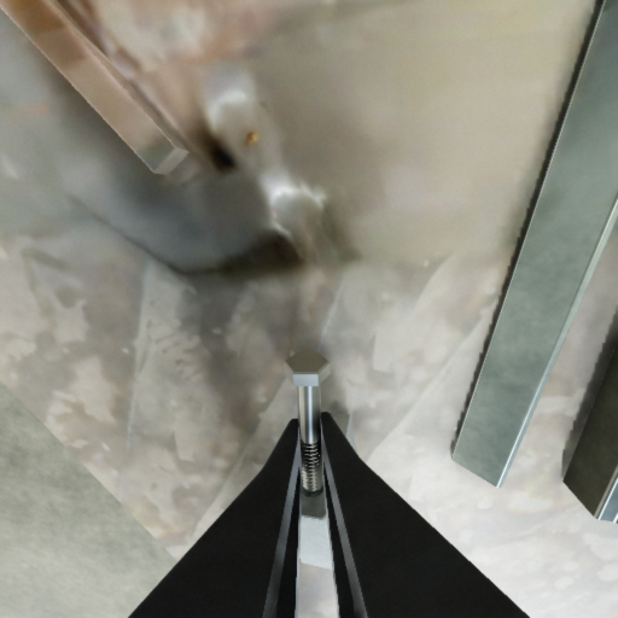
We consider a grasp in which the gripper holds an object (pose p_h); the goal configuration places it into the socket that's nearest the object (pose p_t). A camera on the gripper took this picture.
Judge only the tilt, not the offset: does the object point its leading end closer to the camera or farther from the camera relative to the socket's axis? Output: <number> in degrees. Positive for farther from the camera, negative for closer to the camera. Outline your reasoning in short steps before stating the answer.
If it were straight, the object would be seen about 41° from end-on
It's seen about 38° from end-on
Its tail end leans 41 - 38 = 3° closer to the camera, so its leading end points farther from the camera
Answer: 3
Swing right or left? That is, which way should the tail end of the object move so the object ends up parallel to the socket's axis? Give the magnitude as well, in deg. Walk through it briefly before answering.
Leading end at x=312, y=483
50 mm back along its center line: x=307, y=372
If it were straight, that would be at x=282, y=372
The difference has a component of 23.7 px right
At about 3.12 px/mm, that's 23.7 / 3.12 = 7.6 mm
Its tail end leans asin(7.6 / 50) = 9° that way, so its leading end points left
Answer: 9° left
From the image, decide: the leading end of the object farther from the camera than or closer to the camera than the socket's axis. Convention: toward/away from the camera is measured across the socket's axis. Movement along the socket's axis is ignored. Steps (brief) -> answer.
Leading end at x=312, y=483, socket at x=313, y=484
Gap along the axis ≈ 3.0 mm
Pushed straight in, it lands at x=314, y=489
Its miss has a component of 4.6 px closer to the camera
Scale that way ≈ 2.25 px/mm
Offset = 4.6 / 2.25 = 2.0 mm
Answer: closer
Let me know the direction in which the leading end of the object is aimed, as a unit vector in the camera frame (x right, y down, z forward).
[0.04, 0.93, 0.37]
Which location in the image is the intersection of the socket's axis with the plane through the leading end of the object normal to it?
x=311, y=479
